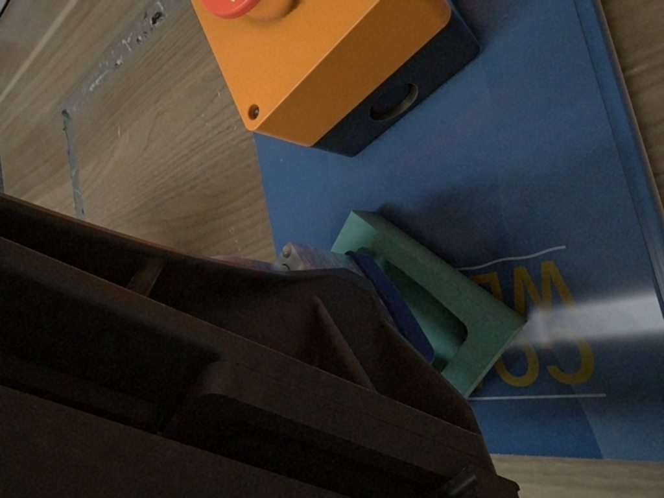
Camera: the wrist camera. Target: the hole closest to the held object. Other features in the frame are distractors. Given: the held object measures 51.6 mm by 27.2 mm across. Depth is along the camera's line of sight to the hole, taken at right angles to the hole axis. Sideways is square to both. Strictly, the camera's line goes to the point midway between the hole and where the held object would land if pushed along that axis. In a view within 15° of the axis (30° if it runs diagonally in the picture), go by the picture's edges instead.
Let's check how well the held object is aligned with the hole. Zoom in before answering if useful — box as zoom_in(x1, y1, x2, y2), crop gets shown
zoom_in(280, 230, 520, 470)
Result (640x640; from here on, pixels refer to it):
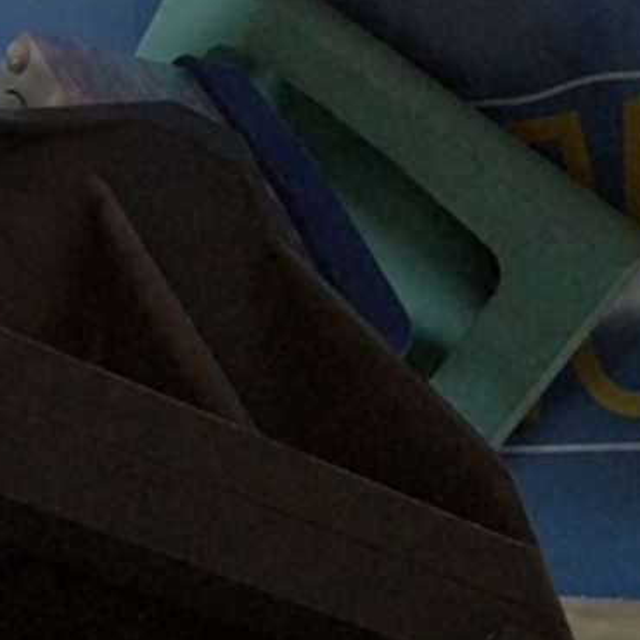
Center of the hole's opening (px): (304, 216)
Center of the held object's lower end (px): (273, 242)
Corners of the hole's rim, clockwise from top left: (220, 25), (519, 259), (397, 425), (133, 181)
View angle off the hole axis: 30°
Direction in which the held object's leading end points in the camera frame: [0.76, 0.18, 0.62]
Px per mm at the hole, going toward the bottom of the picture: 6.9
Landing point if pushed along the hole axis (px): (307, 230)

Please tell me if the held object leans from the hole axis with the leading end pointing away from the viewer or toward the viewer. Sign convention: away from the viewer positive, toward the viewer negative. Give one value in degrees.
-9

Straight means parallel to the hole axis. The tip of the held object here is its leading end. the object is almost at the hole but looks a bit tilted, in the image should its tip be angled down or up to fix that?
its tip should be angled up.

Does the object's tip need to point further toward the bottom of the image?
No

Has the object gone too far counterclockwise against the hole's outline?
No

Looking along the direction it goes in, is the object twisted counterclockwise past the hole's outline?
No.
